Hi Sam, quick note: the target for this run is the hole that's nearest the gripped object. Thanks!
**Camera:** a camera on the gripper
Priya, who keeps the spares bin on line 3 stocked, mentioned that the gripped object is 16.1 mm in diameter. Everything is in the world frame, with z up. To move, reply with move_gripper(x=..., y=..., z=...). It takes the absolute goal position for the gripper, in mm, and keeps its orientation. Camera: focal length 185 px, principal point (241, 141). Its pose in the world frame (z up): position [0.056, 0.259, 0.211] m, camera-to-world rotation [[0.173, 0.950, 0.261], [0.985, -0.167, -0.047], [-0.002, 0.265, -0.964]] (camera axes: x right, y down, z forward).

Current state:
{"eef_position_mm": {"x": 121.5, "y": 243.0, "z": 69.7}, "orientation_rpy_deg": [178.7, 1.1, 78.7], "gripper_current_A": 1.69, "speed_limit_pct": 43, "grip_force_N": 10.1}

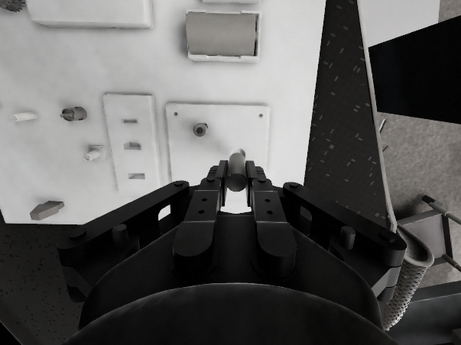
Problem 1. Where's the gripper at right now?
{"x": 121.5, "y": 243.0, "z": 69.7}
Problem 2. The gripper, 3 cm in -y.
move_gripper(x=121.5, y=213.0, z=69.7)
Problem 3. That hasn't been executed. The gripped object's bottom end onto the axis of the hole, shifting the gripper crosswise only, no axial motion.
move_gripper(x=123.9, y=243.1, z=69.7)
